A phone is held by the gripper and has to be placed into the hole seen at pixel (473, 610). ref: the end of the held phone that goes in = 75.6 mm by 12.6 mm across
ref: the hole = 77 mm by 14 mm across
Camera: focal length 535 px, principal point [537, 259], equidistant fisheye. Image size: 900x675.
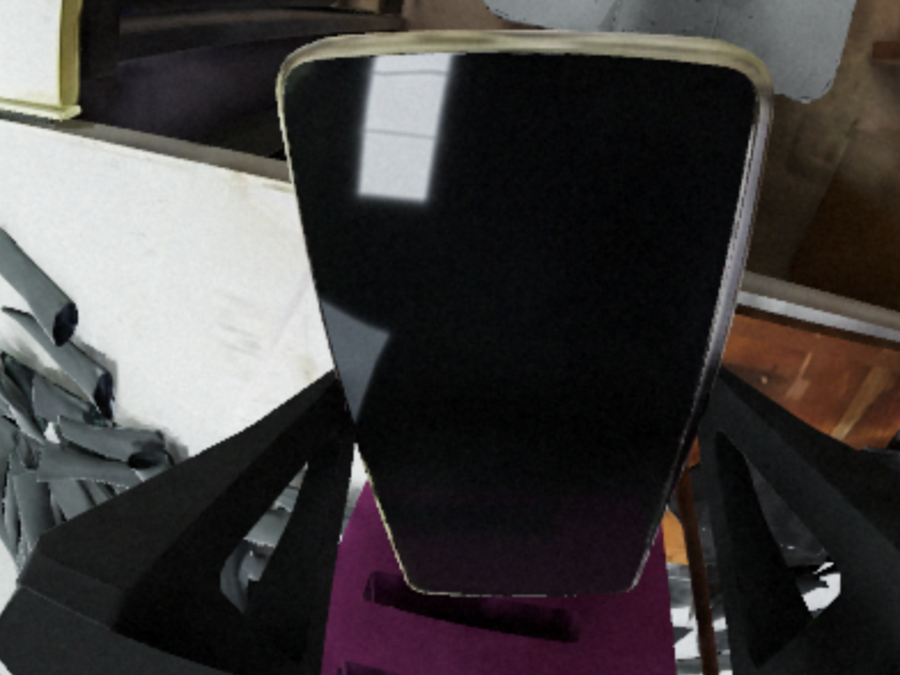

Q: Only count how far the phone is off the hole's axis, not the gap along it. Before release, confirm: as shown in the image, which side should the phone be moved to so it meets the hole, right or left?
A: Left

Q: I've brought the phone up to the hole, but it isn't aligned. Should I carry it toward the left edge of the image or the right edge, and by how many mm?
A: The left edge, 13 mm

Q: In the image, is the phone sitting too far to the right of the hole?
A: Yes

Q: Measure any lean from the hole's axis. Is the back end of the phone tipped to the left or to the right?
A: left

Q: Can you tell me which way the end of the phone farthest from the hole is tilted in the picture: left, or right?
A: Left

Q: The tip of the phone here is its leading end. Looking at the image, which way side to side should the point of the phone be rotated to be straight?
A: Left

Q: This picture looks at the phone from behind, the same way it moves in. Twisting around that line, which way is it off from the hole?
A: Counterclockwise.

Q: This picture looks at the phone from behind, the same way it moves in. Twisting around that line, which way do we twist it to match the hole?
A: Clockwise.

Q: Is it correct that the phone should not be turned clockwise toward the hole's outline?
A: No

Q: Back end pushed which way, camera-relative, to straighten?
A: Away from the camera.

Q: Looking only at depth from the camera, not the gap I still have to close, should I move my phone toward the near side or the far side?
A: Toward the near side.

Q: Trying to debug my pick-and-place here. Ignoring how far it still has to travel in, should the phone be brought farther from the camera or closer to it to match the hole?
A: Closer
